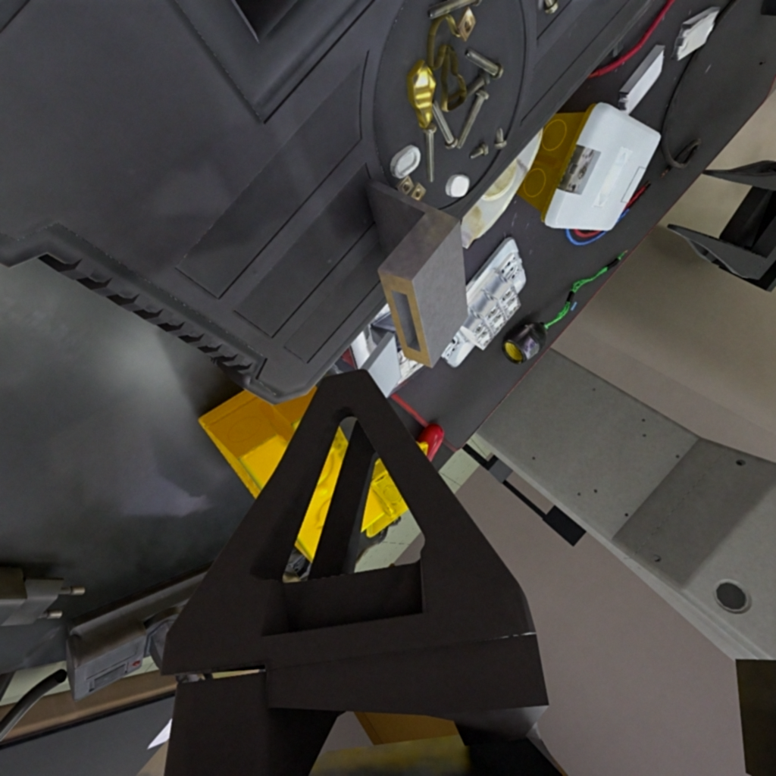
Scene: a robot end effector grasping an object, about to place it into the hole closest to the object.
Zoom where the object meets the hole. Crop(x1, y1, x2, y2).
crop(300, 260, 480, 440)
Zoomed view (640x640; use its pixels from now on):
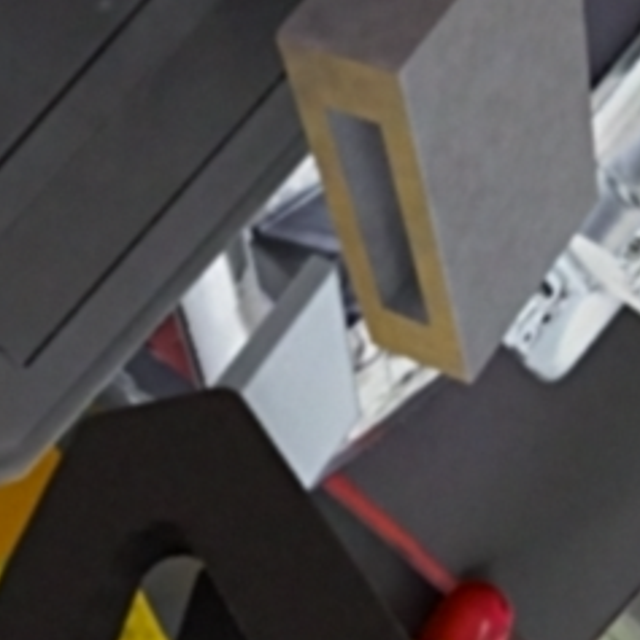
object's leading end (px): [339, 341]
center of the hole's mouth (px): [381, 224]
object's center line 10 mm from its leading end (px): [284, 416]
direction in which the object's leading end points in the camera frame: [0.55, -0.76, 0.35]
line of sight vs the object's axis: 65°
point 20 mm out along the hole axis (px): [273, 364]
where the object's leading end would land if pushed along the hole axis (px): [417, 237]
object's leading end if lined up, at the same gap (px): [303, 326]

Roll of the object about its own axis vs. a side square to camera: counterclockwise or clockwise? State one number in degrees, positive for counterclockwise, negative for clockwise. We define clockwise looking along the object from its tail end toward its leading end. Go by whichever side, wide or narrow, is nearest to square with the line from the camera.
24

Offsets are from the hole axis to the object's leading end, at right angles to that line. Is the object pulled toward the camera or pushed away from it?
pulled

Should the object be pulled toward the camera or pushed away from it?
pushed

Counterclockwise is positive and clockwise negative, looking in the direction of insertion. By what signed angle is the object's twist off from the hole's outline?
-8°

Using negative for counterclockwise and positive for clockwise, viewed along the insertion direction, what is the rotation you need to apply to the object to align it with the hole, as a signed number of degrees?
-8°

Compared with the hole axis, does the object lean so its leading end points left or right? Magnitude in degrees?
0°

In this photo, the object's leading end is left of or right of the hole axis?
right

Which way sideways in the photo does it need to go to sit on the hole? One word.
left

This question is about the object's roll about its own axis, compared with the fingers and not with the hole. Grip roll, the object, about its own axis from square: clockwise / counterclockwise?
clockwise
